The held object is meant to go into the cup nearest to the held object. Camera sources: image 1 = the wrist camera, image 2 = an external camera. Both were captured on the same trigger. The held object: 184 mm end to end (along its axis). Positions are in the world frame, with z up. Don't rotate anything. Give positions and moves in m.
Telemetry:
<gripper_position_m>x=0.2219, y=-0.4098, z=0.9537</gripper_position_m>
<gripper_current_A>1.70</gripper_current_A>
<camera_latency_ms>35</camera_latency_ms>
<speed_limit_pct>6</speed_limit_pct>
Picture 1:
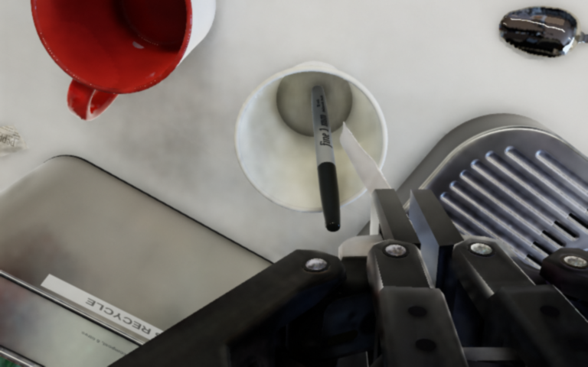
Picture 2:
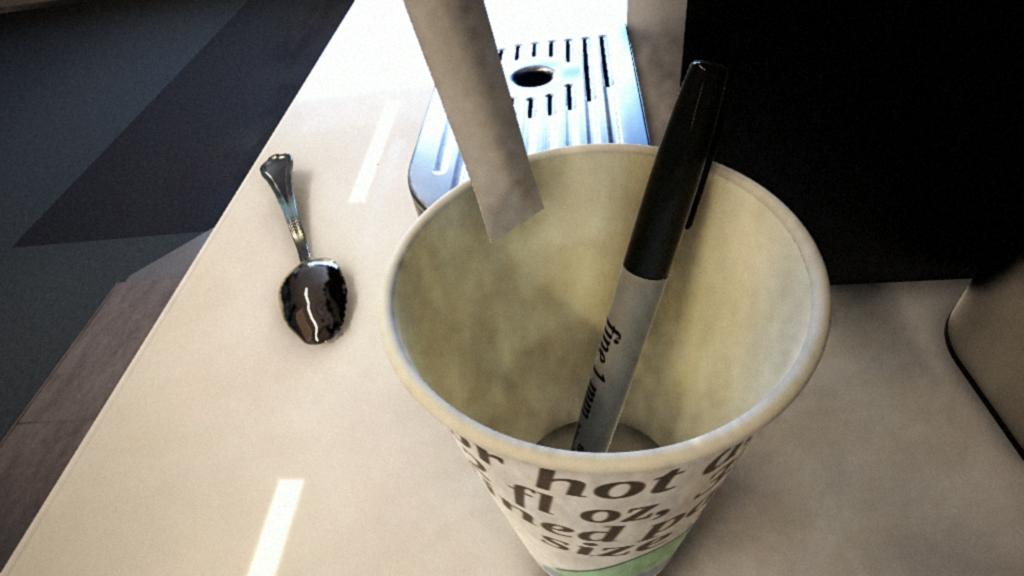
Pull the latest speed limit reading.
6%
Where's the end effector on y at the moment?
-0.4098
